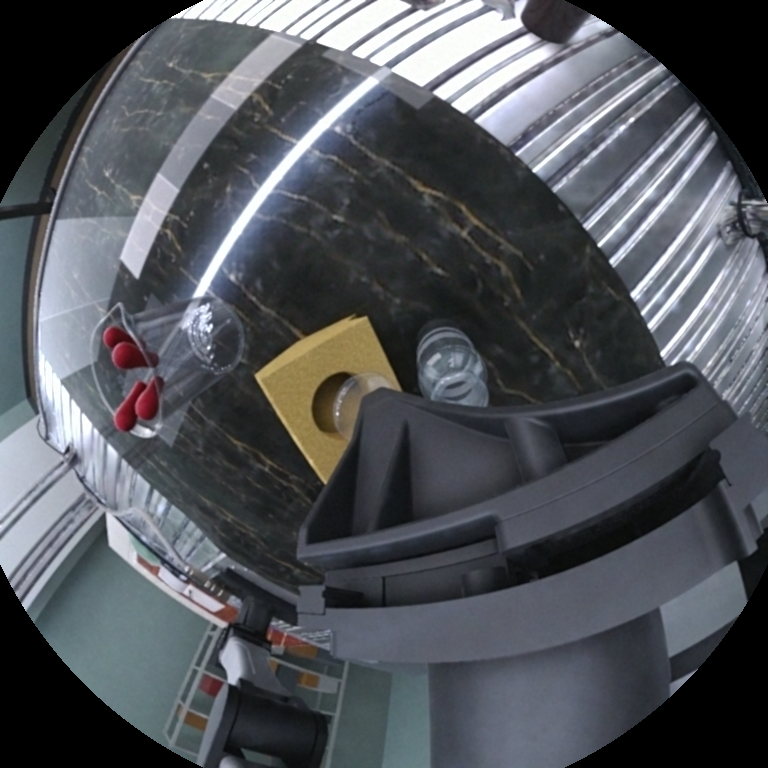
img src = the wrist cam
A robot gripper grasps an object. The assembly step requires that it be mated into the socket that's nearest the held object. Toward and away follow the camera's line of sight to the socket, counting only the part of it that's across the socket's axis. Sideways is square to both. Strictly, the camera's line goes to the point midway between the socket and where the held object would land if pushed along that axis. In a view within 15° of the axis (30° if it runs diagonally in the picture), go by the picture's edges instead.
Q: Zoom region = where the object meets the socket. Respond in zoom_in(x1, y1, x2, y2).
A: zoom_in(280, 340, 430, 490)
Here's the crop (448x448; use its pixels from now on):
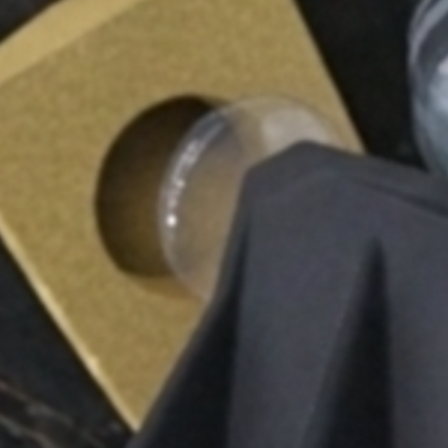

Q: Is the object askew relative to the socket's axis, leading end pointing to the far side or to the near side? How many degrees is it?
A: 6.3° to the near side

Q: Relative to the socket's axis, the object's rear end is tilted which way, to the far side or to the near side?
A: far side
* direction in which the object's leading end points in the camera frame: [-0.59, -0.11, 0.80]
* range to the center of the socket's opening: 16.7 cm
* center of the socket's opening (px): [194, 198]
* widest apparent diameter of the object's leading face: 220 px
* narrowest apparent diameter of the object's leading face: 181 px
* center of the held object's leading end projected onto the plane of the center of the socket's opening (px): [207, 187]
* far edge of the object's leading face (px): [332, 235]
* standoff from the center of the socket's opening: 19.9 mm

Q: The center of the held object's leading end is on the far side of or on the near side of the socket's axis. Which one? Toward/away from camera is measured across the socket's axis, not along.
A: far side
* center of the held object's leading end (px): [253, 204]
